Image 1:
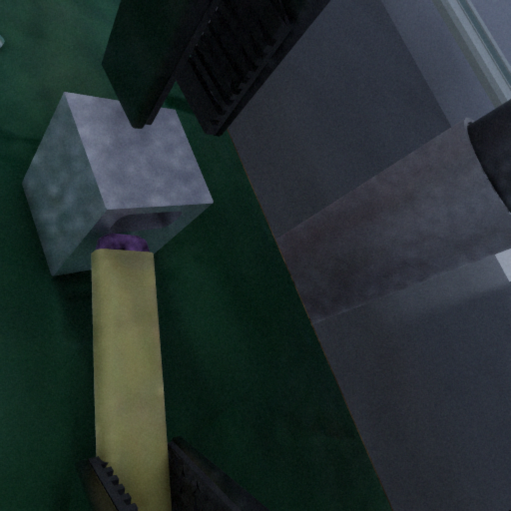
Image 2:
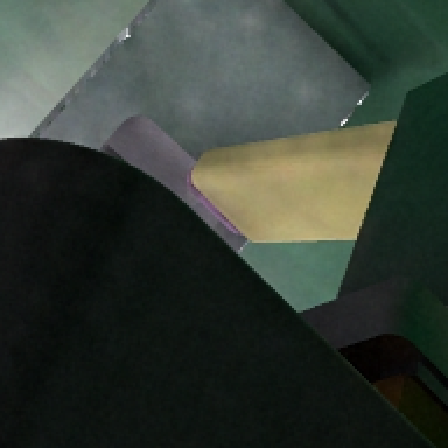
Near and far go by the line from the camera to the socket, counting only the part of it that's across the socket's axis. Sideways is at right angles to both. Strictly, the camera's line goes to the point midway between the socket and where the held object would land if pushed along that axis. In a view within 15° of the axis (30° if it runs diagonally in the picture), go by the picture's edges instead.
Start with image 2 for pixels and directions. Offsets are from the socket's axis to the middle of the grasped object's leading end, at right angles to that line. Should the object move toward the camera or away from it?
toward

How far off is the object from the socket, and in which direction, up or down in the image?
6.5 mm down

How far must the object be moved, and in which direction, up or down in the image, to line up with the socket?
6.5 mm up

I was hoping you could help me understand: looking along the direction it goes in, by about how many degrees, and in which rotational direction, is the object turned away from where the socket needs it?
3° counterclockwise

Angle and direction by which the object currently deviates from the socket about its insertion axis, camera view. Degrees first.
3° counterclockwise

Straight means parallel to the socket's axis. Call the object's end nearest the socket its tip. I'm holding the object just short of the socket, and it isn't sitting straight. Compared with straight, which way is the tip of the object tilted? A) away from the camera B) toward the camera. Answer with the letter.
B

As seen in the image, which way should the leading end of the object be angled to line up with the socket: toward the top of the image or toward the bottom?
bottom

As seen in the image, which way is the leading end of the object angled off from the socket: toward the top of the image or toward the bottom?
top
